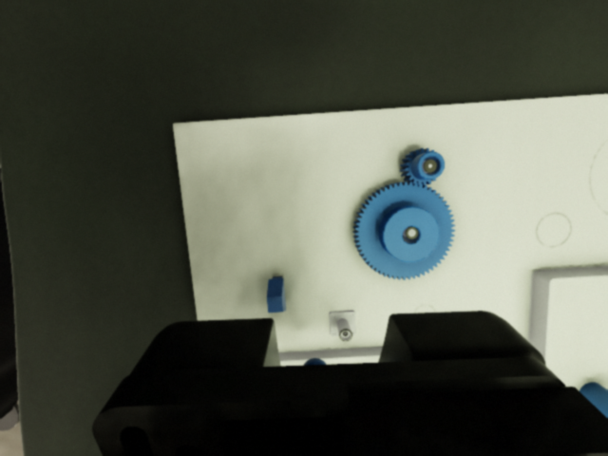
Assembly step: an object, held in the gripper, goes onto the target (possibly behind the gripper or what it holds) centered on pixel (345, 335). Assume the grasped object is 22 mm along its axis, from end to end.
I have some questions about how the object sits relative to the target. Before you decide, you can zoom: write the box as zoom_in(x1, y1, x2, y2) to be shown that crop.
zoom_in(240, 290, 380, 430)
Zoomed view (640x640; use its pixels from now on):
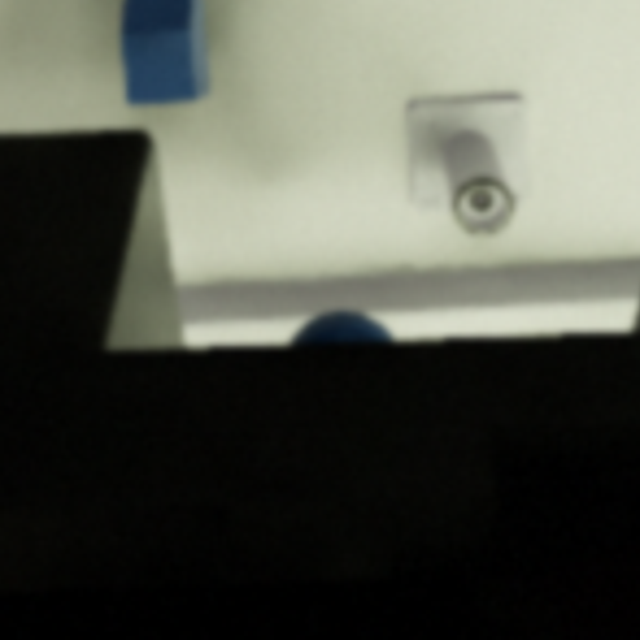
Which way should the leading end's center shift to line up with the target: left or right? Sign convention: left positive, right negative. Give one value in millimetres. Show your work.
Leading end at (342, 367), target at (483, 208)
Gap along the axis ≈ 23.9 mm
Pushed straight on, it lands at (336, 256)
Its miss has a component of 153.2 px left
Scale that way ≈ 7.19 px/mm
Offset = 153.2 / 7.19 = 21.3 mm
=> -21.3
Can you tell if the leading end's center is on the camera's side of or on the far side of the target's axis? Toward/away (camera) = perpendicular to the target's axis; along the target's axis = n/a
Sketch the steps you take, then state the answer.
Leading end at (342, 367), target at (483, 208)
Gap along the axis ≈ 23.9 mm
Pushed straight on, it lands at (336, 256)
Its miss has a component of 24.9 px away from the camera
Scale that way ≈ 6.66 px/mm
Offset = 24.9 / 6.66 = 3.7 mm
=> far side
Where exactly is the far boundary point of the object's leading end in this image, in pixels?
(352, 425)
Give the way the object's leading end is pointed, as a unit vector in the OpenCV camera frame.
[-0.01, -0.05, 1.00]
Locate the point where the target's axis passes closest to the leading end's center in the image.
(513, 313)
